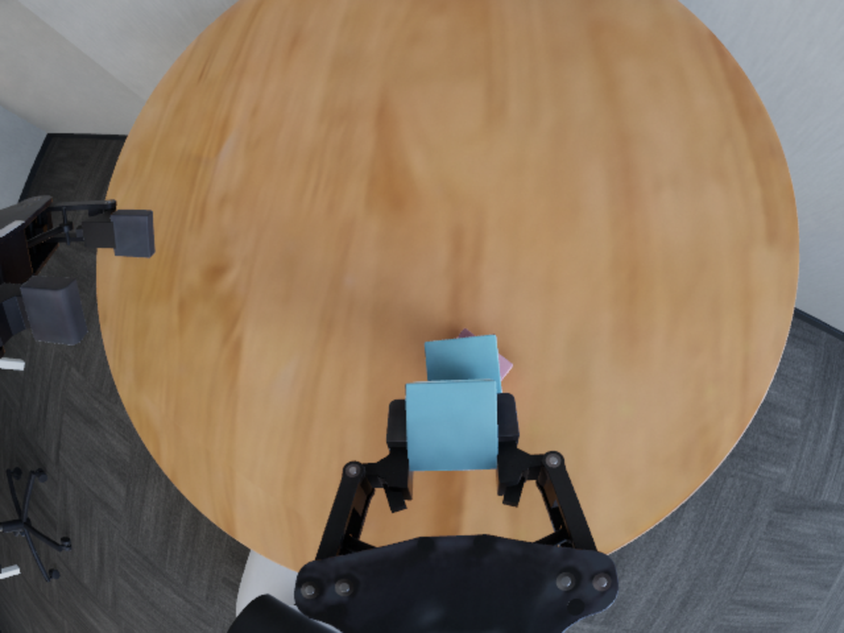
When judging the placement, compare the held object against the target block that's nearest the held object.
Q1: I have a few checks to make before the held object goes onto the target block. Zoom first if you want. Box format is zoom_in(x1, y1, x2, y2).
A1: zoom_in(340, 260, 610, 530)
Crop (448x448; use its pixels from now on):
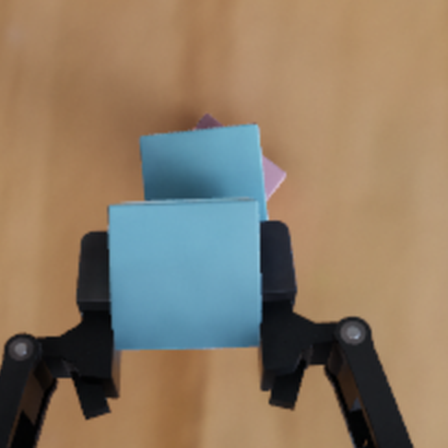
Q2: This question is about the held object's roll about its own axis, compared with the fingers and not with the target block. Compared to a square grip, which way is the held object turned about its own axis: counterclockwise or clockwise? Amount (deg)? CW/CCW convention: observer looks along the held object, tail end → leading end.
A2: clockwise, 1°
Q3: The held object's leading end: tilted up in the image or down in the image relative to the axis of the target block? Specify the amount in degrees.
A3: 0°
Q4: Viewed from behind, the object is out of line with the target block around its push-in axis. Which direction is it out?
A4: Clockwise
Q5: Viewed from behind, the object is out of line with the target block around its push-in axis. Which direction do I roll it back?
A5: Counterclockwise
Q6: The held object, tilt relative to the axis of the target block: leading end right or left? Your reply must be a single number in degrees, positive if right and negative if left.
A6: -4
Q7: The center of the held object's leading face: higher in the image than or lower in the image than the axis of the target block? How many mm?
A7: lower, 17.3 mm
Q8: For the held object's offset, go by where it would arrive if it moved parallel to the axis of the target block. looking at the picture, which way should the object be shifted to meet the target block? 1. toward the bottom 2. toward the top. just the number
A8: 2
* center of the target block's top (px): (203, 189)
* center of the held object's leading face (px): (188, 260)
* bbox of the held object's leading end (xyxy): [125, 196, 252, 322]
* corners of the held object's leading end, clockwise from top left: (125, 201), (248, 196), (252, 318), (128, 322)
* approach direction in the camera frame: [0.17, 0.14, 0.98]
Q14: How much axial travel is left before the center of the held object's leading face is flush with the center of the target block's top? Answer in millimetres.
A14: Can't tell exactly when looking along the axis: about 0 to 7 mm. A look from the side would help.
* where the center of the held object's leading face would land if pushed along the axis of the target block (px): (190, 259)
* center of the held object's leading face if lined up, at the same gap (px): (202, 189)
